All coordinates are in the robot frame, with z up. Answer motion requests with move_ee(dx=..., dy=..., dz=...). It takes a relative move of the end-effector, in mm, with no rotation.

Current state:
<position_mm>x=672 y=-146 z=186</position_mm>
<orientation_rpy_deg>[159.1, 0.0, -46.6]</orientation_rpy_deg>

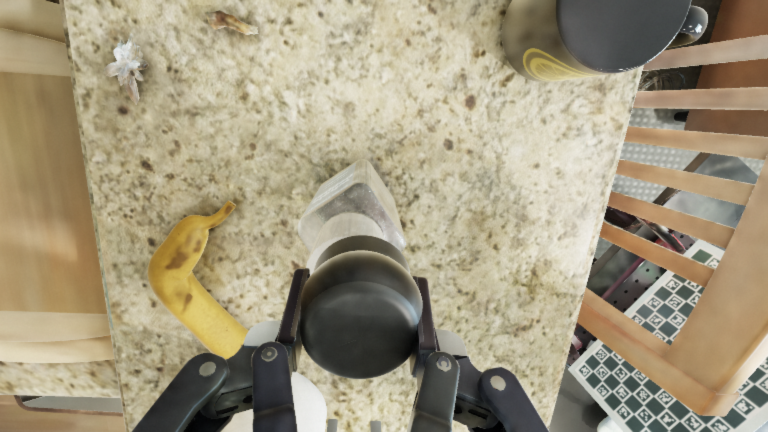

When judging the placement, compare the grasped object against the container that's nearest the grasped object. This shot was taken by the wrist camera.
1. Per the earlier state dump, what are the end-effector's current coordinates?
x=672 y=-146 z=186

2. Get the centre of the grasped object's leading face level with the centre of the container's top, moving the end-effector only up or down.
move_ee(dx=0, dy=0, dz=-3)
